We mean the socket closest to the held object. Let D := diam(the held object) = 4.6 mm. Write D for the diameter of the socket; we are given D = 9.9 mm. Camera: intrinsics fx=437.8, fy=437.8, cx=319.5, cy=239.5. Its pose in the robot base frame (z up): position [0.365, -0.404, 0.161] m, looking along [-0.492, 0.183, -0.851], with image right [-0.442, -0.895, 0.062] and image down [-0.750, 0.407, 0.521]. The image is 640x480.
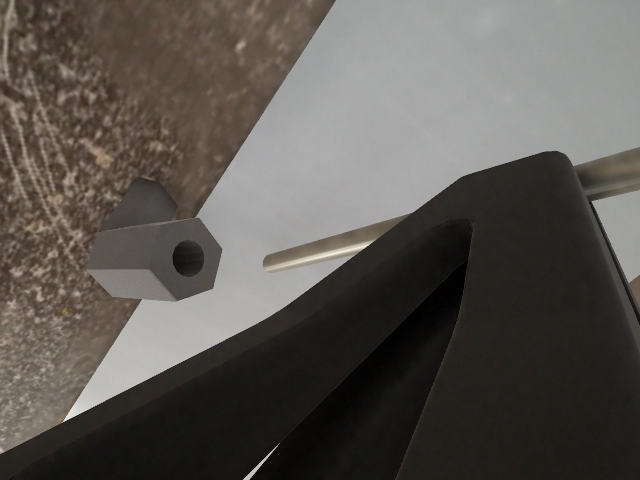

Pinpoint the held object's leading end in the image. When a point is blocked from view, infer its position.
(269, 264)
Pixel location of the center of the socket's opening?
(188, 258)
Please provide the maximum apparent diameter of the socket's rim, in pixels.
37 px
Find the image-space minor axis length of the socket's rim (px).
31 px
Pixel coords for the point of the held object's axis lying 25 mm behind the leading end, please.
(340, 245)
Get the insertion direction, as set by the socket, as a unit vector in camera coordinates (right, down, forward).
[-0.78, 0.04, 0.63]
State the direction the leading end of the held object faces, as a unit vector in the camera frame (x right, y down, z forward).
[-0.64, 0.18, 0.75]
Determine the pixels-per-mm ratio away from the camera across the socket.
3.2
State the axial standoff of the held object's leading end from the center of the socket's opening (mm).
26.6 mm
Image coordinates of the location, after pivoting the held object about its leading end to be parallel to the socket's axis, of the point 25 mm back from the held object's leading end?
(357, 263)
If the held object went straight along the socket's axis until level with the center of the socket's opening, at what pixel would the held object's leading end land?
(200, 265)
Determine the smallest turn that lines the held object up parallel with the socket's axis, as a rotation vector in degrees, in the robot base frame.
[2, -7, -11]
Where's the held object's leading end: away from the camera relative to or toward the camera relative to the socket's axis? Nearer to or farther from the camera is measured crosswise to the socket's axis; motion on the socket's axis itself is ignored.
Away
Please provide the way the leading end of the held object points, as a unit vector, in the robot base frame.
[-0.23, 0.78, -0.58]
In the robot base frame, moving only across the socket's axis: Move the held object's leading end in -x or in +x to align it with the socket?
+x
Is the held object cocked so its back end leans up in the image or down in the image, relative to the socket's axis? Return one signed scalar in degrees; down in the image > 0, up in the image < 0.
-8
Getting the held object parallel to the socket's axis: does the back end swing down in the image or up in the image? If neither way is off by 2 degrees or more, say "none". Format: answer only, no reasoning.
Down
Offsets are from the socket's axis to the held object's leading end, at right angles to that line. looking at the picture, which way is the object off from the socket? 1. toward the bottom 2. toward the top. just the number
1
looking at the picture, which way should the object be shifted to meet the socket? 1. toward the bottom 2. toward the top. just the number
2
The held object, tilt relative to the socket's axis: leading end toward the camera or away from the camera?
Away
